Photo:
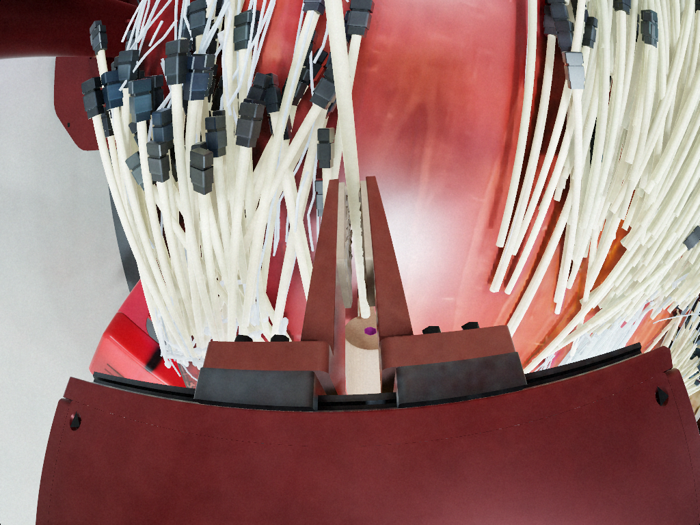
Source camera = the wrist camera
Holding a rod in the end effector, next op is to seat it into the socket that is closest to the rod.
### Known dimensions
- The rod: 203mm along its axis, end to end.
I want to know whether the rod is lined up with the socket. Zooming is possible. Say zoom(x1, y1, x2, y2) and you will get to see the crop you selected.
zoom(310, 250, 410, 350)
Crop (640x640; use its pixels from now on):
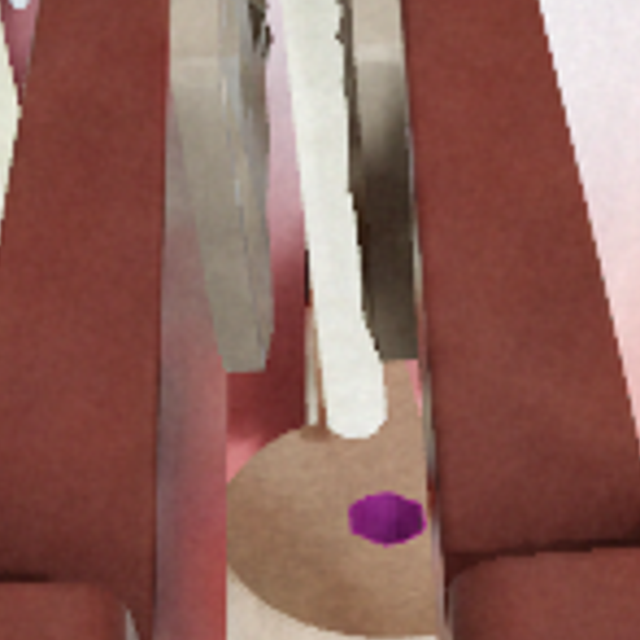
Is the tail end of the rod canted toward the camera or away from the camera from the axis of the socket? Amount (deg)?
Toward, 15 degrees
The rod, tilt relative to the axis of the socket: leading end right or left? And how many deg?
Right, 3 degrees
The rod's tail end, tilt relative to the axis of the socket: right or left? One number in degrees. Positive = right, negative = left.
-3
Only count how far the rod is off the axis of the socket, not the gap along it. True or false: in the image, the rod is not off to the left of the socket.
False
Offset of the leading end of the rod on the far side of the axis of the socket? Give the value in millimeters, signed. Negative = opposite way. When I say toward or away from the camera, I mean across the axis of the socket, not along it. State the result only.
3
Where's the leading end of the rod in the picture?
(355, 414)
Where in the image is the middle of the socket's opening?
(387, 518)
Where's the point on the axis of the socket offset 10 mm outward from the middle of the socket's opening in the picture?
(389, 427)
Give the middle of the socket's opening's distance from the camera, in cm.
16.4 cm
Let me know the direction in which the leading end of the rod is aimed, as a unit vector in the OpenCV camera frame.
[0.09, 0.73, 0.68]
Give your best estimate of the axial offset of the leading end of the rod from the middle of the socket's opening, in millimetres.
9 mm
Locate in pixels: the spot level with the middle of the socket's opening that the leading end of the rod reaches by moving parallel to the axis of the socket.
(355, 492)
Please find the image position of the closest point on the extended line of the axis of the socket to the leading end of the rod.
(388, 440)
